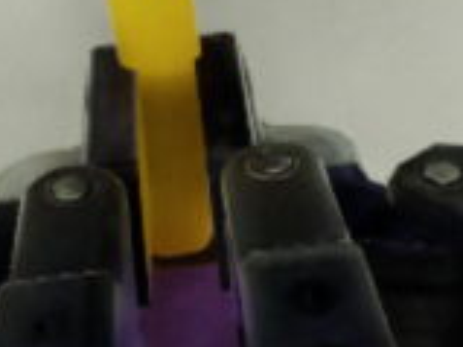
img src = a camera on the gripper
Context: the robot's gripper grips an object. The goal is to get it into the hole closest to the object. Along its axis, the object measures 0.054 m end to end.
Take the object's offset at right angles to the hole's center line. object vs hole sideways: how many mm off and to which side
1.6 mm, left

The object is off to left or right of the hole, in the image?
Left

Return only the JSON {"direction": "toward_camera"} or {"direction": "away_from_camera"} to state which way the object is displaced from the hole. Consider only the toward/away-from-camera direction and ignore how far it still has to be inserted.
{"direction": "toward_camera"}

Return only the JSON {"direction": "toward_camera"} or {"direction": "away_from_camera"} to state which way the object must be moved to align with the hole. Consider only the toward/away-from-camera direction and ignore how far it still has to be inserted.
{"direction": "away_from_camera"}

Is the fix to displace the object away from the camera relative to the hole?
Yes
